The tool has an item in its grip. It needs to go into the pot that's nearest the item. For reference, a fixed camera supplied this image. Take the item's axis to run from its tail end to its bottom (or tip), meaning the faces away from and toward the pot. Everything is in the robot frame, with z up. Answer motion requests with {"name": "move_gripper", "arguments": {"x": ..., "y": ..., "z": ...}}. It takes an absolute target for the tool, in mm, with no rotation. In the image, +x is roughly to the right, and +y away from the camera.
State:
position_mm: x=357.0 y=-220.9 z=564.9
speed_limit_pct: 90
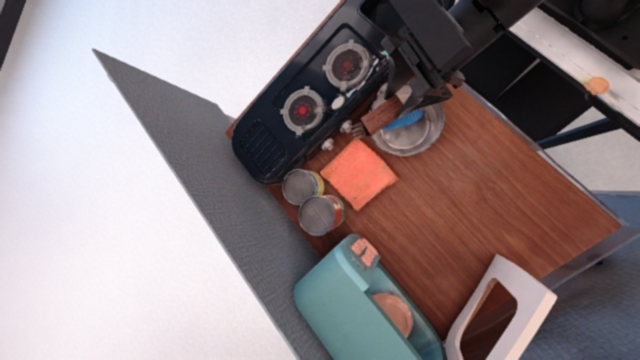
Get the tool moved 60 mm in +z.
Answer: {"name": "move_gripper", "arguments": {"x": 357.0, "y": -220.9, "z": 624.9}}
